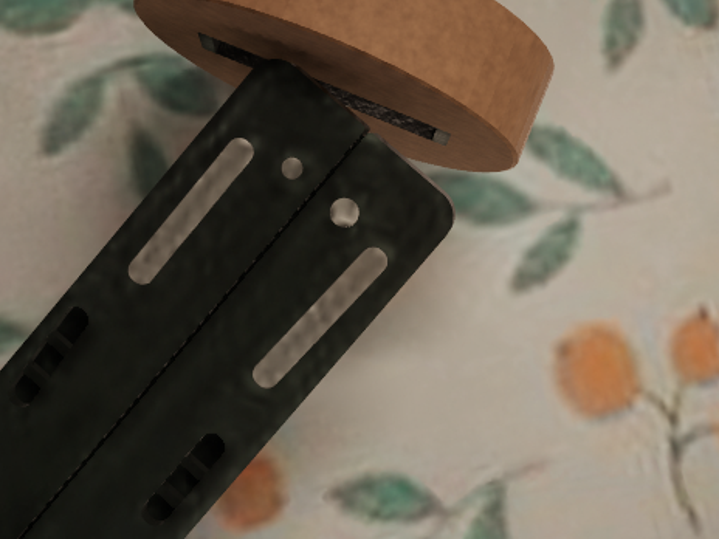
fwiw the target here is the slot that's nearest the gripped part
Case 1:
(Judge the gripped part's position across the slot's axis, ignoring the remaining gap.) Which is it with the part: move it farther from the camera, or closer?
Move it farther from the camera, 29 mm.
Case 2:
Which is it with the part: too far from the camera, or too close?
Too close to the camera, 29 mm.
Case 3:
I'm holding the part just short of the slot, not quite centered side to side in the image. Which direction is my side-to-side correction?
Leftward.
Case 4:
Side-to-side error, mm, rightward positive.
15 mm
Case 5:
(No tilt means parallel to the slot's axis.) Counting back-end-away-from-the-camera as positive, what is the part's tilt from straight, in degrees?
15.0 degrees
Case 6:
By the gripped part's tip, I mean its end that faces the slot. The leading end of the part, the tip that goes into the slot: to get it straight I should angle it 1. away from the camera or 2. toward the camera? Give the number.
1
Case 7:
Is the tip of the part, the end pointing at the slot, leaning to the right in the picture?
Yes
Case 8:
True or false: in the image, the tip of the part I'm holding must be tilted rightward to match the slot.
False
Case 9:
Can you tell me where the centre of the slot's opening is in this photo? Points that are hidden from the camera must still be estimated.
(323, 89)
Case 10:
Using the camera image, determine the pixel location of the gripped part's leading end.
(370, 129)
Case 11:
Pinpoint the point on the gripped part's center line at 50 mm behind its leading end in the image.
(238, 285)
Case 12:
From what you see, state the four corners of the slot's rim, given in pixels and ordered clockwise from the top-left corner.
(211, 37), (436, 128), (432, 139), (215, 52)
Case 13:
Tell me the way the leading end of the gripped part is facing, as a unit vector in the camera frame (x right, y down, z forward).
[0.64, -0.76, -0.09]
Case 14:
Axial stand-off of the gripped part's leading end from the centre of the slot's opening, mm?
11 mm
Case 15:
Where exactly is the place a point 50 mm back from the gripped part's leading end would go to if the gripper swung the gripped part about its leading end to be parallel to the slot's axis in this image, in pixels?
(290, 321)
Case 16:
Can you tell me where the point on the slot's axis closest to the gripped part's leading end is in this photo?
(308, 126)
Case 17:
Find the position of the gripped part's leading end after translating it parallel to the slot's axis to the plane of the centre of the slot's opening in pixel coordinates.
(387, 90)
